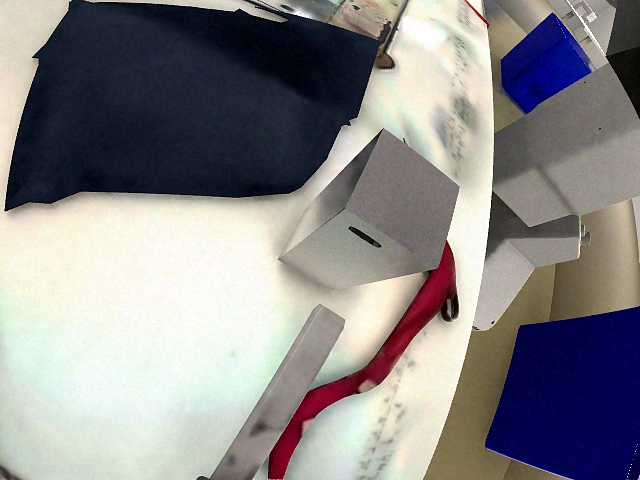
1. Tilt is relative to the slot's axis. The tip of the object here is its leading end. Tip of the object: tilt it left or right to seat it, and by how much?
Left by 5°
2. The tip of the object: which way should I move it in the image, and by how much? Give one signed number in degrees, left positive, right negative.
5°
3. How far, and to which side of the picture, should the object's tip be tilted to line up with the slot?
5° to the left
